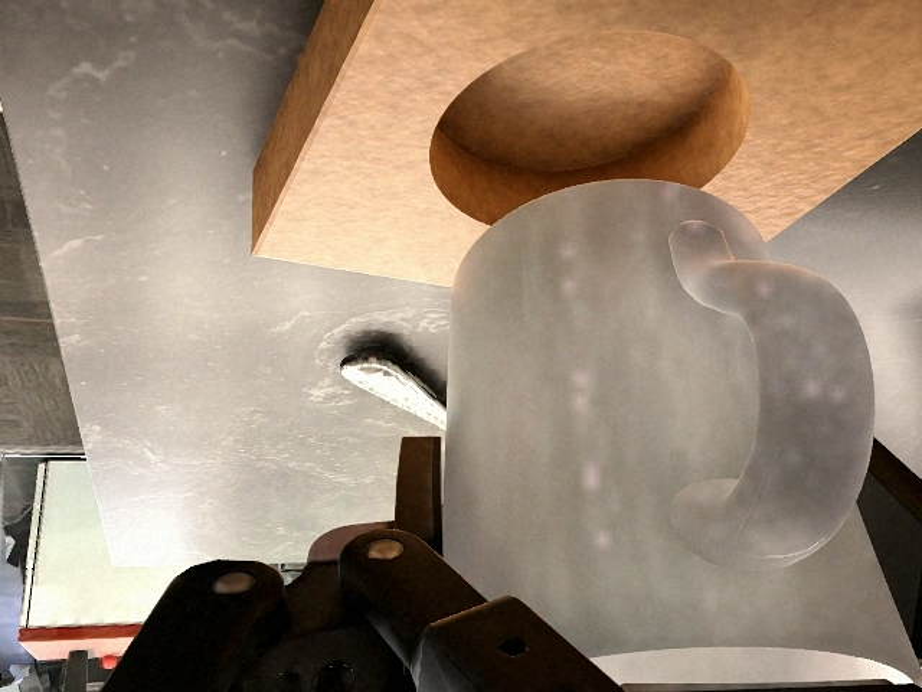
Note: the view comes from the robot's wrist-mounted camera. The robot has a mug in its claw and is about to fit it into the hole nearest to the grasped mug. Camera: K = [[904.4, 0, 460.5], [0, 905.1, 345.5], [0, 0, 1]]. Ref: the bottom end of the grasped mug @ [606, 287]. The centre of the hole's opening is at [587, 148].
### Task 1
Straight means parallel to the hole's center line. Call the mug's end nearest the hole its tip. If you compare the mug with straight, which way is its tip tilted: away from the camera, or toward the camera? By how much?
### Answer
Away from the camera, 11 degrees
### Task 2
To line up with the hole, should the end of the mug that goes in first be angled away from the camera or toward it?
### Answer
toward
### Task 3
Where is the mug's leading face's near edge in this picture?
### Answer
[587, 177]
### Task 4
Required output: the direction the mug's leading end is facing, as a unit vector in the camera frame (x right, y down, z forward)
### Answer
[-0.02, -0.81, 0.59]
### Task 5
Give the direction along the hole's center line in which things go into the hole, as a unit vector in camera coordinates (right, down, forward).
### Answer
[-0.08, -0.90, 0.43]
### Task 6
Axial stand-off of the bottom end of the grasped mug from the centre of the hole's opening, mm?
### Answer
35.6 mm
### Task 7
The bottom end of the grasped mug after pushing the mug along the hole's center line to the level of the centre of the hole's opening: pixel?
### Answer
[582, 148]
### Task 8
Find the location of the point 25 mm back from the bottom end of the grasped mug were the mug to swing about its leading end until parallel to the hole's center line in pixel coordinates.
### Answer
[626, 400]
